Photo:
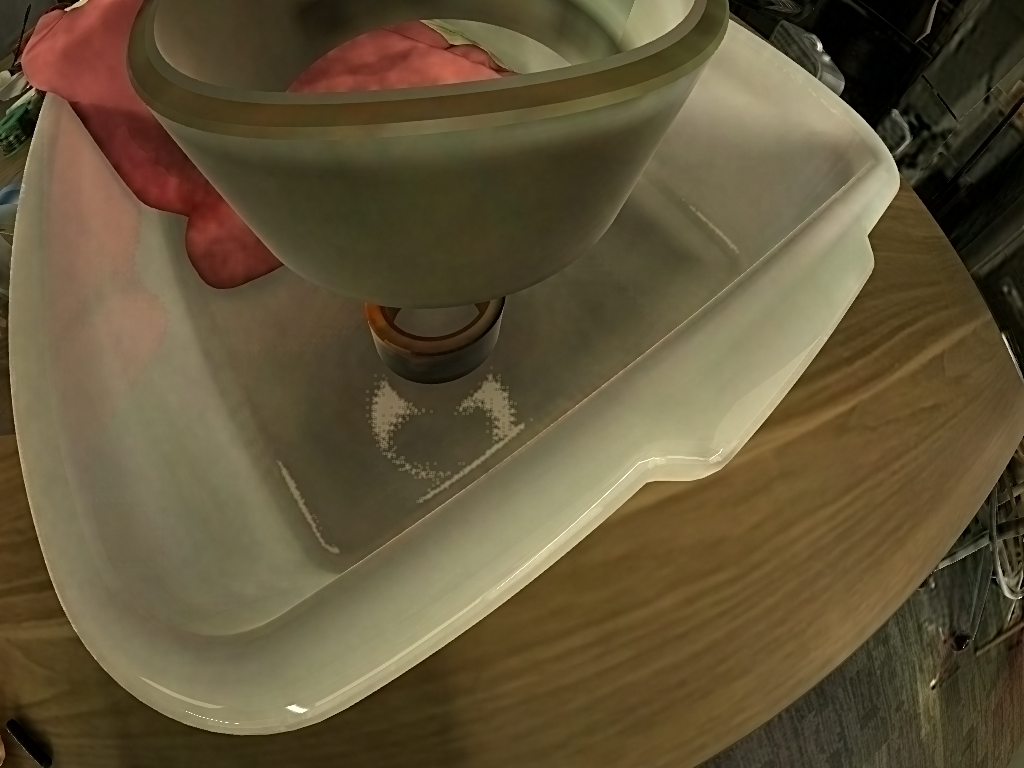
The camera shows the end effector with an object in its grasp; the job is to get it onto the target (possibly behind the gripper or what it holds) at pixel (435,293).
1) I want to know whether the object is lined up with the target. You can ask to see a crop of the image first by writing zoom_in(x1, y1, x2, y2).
zoom_in(100, 0, 700, 600)
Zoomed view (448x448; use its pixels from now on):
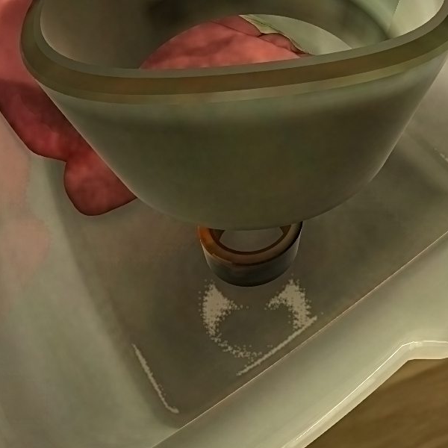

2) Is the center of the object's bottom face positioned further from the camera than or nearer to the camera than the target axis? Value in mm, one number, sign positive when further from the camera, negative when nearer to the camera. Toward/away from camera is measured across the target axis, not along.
-0.4

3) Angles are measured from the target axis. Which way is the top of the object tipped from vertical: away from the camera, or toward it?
toward

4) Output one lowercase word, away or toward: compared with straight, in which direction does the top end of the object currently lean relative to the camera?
toward

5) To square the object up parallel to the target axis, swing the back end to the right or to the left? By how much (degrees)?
Right, 3 degrees

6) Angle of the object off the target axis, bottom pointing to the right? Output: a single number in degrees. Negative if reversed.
3

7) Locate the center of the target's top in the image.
[250, 218]

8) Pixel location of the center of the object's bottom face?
[247, 88]

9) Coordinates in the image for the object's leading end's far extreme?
[246, 6]

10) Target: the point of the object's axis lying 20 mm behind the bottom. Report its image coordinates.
[243, 35]

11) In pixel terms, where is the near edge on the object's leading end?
[253, 232]

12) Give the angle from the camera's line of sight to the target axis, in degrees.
34 degrees

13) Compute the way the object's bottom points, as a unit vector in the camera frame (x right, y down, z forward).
[-0.09, 0.16, 0.98]

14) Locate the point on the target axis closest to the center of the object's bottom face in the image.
[247, 88]

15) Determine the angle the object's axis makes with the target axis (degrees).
14 degrees
